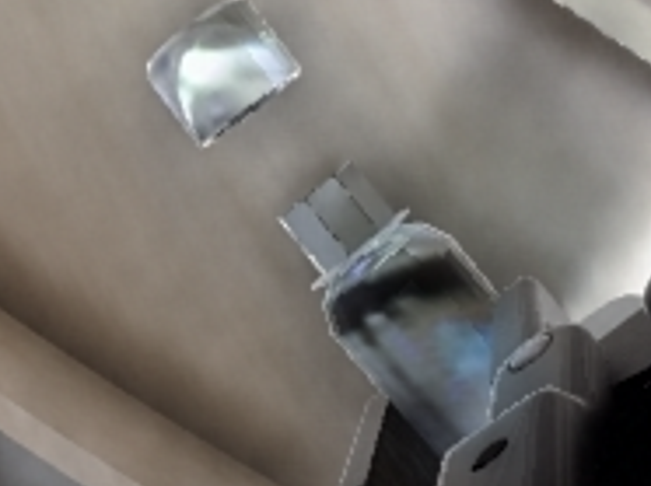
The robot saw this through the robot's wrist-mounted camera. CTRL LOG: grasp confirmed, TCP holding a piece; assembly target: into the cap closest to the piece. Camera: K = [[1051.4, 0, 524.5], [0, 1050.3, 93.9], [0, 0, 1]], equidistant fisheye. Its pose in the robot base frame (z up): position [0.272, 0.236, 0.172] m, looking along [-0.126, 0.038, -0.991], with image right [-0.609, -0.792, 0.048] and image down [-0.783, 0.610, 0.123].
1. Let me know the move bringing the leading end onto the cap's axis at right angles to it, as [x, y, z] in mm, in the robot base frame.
[0.1, -0.5, 1.9]
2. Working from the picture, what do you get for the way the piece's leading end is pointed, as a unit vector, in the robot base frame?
[1.00, 0.01, -0.06]
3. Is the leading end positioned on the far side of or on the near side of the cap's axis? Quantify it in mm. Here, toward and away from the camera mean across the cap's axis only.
Unclear from this view: probably between 3.0 mm to the near side and 26.0 mm to the far side. I'd look again from closer, or from another side.
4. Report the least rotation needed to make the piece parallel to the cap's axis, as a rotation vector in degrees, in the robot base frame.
[0, -1, -1]
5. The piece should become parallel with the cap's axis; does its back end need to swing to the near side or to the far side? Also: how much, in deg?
1 degree to the far side
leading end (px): [314, 190]
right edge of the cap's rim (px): [294, 75]
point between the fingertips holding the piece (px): [489, 390]
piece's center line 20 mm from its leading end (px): [405, 301]
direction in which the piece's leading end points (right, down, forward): [-0.62, -0.78, -0.06]
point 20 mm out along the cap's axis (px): [341, 223]
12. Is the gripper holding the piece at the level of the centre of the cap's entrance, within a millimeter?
no
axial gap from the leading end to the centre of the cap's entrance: 14.2 mm
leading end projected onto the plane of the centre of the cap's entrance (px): [251, 109]
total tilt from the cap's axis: 1 degree
